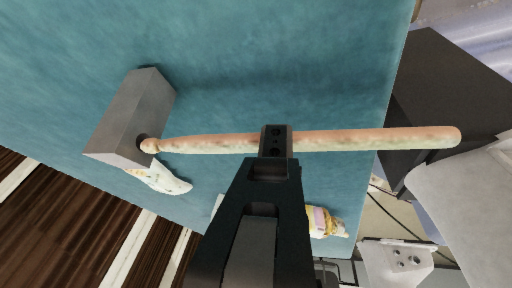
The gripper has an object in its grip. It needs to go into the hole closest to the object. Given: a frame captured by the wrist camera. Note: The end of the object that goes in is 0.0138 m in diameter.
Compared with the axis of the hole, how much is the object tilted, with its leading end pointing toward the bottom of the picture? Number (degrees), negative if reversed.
0.2

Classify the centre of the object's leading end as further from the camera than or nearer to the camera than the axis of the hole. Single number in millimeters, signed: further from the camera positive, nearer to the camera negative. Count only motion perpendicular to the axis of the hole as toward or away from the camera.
-5

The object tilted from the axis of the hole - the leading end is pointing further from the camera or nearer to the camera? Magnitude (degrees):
4.7° nearer

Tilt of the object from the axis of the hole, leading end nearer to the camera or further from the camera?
nearer
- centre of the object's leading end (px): [141, 146]
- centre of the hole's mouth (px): [144, 142]
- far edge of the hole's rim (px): [151, 142]
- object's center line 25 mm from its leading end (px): [167, 145]
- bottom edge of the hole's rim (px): [144, 152]
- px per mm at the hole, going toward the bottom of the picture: 1.1
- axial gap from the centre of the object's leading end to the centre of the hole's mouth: 2 mm
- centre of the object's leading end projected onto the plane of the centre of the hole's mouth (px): [139, 146]
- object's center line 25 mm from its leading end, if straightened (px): [166, 145]
